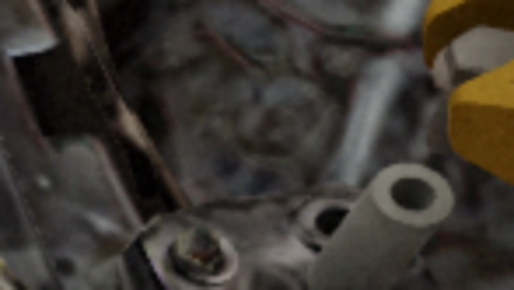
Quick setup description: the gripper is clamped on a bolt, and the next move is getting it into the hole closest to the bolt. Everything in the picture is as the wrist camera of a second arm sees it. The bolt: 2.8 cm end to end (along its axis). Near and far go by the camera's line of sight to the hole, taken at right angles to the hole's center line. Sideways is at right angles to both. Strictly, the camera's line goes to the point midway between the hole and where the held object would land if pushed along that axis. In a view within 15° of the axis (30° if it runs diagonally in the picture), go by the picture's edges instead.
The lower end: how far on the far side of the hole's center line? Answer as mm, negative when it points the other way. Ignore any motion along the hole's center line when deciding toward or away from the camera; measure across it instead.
-5.0

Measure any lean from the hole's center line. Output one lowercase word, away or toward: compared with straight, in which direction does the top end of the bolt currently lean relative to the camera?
toward

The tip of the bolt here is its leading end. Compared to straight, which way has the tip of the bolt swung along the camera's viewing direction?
Away from the camera

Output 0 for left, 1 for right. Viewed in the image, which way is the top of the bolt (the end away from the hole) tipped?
0

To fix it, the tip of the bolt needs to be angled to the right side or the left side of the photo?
It needs to be angled to the left side.
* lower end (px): [445, 142]
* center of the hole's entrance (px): [412, 194]
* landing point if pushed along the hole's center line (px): [394, 207]

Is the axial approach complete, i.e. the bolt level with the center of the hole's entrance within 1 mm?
no
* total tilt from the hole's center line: 11.7°
